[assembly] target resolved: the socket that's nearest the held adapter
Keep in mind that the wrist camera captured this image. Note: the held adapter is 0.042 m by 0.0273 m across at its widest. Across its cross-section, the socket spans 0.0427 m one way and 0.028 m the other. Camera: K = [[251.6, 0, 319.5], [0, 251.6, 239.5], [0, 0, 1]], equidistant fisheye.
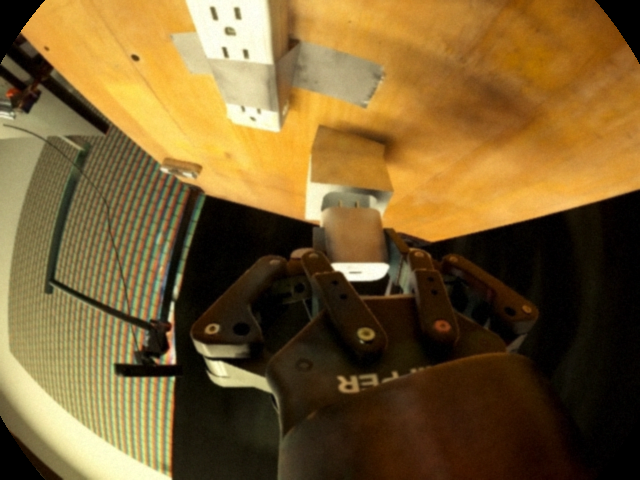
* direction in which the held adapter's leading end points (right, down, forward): [-0.02, -0.85, 0.52]
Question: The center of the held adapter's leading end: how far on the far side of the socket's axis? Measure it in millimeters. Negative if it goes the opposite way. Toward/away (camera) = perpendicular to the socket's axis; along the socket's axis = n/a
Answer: -9.2
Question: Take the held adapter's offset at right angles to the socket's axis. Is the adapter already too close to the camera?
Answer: Yes
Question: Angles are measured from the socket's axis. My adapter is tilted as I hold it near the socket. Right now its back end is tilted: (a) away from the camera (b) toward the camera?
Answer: a
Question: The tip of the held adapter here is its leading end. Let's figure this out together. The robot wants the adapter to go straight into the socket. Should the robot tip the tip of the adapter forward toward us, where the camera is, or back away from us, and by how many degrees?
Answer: Back away from us, 5 degrees.
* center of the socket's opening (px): (348, 206)
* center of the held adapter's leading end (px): (348, 201)
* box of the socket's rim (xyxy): [321, 191, 376, 219]
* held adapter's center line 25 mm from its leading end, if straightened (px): (350, 227)
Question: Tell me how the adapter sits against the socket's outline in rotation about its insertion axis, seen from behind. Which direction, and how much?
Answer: Counterclockwise, 4 degrees
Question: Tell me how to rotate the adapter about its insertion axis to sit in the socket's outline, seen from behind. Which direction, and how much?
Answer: Clockwise, 4 degrees
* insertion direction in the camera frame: [-0.01, -0.80, 0.60]
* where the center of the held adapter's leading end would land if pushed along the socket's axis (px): (347, 197)
